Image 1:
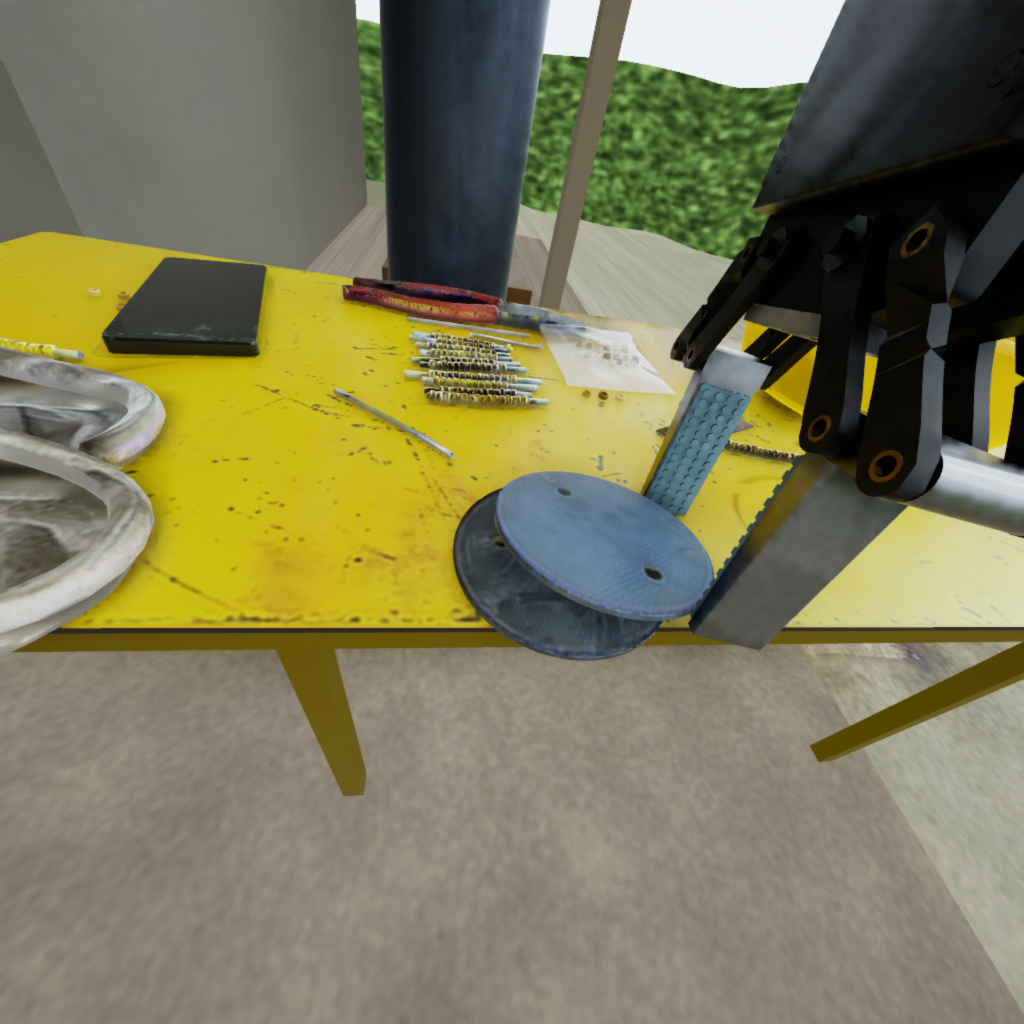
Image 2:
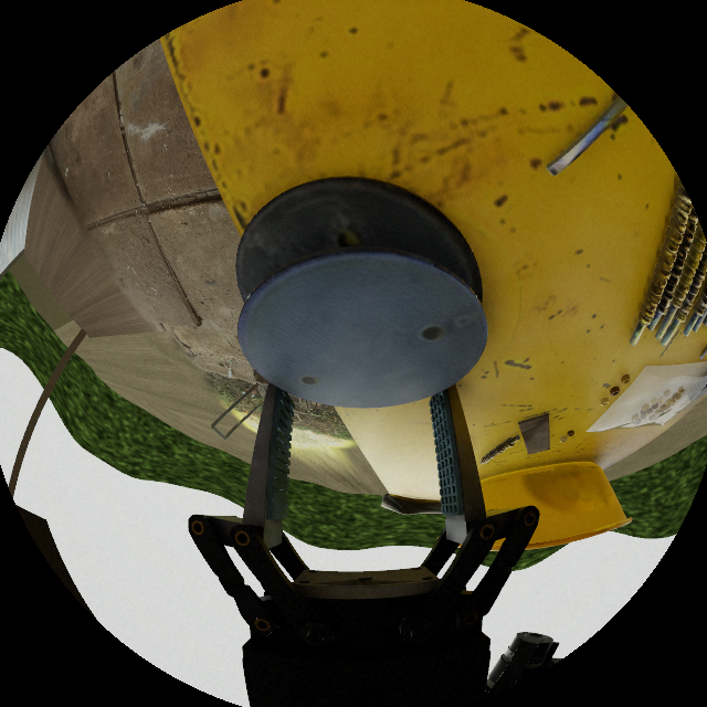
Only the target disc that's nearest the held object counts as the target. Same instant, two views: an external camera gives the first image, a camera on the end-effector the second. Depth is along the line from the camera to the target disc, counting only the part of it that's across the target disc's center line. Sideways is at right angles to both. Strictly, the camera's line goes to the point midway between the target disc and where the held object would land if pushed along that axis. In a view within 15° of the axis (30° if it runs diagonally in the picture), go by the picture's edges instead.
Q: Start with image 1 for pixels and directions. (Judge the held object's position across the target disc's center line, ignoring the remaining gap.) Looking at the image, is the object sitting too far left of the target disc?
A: No
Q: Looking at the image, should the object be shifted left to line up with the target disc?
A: Yes
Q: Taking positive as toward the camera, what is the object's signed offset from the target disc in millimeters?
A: -9.7 mm
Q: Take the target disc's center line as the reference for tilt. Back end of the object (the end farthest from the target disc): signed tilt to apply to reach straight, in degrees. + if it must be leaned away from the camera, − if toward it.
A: -10°
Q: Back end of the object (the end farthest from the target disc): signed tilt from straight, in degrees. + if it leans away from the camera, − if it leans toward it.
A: 10°
